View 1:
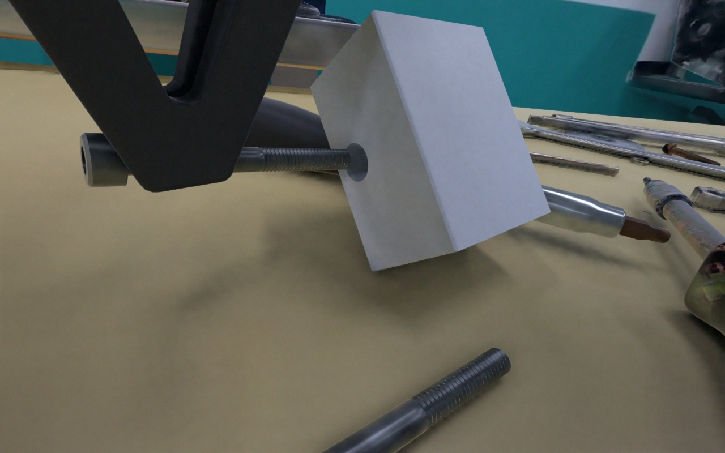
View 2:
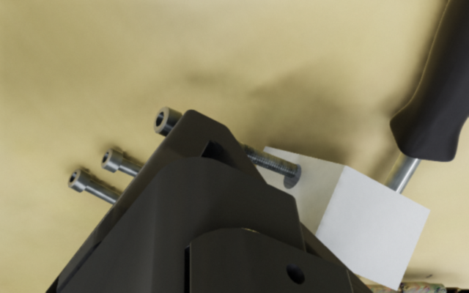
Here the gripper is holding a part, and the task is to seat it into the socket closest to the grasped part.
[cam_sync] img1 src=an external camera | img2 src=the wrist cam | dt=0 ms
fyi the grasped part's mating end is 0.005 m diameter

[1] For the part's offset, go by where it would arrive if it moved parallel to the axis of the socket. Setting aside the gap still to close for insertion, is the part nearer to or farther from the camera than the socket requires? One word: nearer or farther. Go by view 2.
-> nearer

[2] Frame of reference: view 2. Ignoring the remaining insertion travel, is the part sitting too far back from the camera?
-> No.

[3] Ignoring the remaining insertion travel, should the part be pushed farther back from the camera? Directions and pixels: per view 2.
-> Yes.

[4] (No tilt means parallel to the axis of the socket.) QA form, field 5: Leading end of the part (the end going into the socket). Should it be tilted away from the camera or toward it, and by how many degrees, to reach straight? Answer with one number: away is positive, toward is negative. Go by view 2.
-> -5°

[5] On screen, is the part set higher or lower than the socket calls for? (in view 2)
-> higher

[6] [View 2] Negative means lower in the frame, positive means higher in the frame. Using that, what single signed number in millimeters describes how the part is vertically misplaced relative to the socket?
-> +1.8 mm

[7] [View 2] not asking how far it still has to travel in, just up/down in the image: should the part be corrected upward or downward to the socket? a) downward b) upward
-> a

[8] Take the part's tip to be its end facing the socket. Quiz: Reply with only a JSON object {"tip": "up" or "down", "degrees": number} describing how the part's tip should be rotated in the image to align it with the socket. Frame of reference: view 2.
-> {"tip": "down", "degrees": 4}

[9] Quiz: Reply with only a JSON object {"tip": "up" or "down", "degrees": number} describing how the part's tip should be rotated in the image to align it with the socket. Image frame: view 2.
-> {"tip": "down", "degrees": 4}

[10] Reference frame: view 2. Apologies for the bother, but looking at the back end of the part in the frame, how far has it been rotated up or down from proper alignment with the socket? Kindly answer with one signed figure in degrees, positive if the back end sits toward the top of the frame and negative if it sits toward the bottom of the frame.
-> -4°
